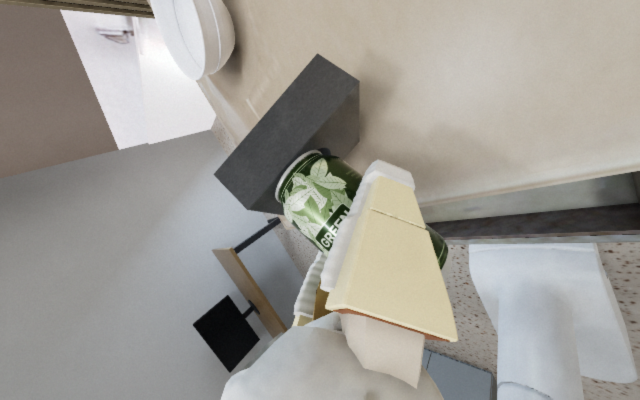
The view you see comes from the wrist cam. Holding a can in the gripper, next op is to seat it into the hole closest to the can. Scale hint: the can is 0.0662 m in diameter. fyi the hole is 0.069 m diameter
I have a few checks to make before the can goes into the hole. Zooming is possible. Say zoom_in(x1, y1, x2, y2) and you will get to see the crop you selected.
zoom_in(230, 60, 430, 260)
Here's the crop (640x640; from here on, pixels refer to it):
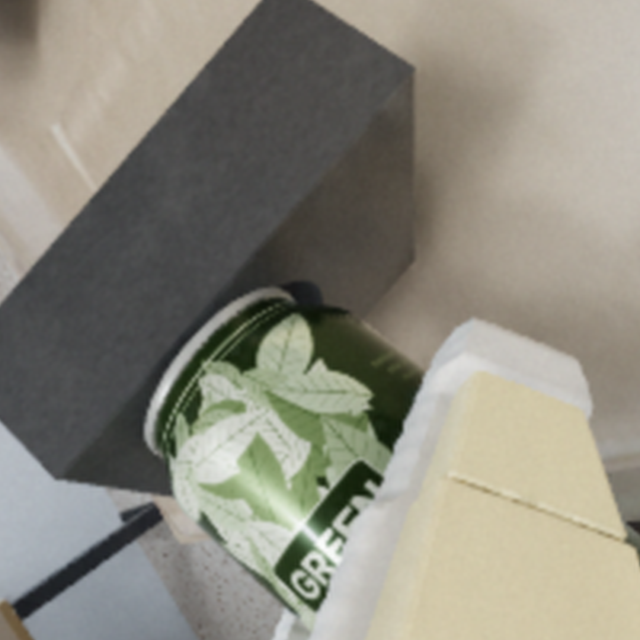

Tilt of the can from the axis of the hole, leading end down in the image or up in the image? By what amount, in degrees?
down, 1°

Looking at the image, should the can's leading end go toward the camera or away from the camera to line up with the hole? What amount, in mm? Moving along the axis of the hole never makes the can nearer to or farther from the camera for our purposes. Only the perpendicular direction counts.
Can't tell exactly from this view: probably between 20.0 mm away and 32.0 mm away. A closer look or another angle would help.

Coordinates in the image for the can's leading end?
(221,373)

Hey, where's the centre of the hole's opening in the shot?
(244,377)

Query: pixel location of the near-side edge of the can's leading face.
(185,343)

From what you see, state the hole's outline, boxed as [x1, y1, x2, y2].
[156, 280, 322, 463]

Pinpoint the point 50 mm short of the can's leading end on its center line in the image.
(365,496)

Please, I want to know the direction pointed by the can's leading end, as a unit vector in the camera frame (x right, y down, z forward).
[-0.74, -0.64, 0.23]

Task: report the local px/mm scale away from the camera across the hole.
1.2

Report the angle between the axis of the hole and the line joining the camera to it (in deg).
69°

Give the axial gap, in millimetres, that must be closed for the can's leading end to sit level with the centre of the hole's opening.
2.7 mm

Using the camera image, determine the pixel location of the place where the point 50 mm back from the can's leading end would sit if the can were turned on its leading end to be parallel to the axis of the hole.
(362,499)

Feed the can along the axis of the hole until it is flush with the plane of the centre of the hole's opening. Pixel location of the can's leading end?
(214,366)
